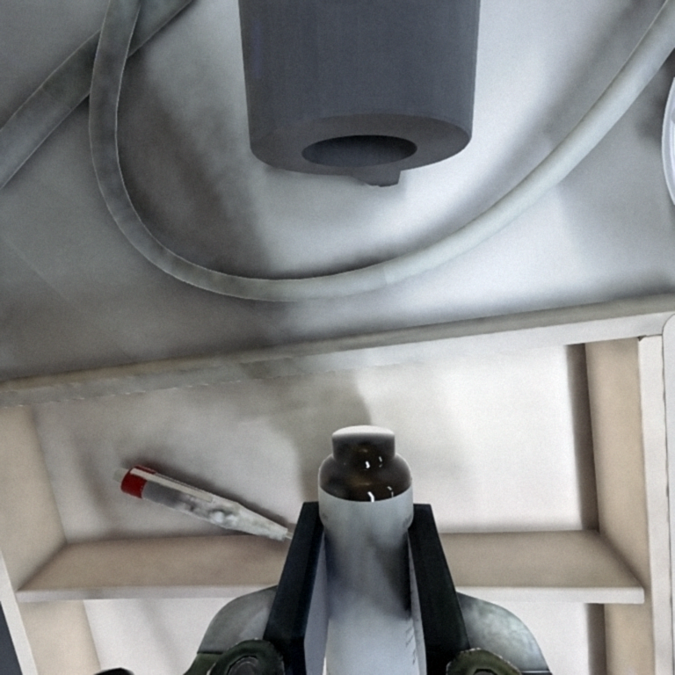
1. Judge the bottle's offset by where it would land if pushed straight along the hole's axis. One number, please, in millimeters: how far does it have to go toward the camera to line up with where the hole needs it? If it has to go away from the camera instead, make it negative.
-7.4 mm
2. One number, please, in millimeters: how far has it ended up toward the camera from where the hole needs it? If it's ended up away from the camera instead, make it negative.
+7.4 mm
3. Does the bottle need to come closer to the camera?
No.
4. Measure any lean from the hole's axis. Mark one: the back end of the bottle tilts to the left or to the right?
right
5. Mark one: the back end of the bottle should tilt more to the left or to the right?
left
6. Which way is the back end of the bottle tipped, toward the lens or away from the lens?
Toward the lens
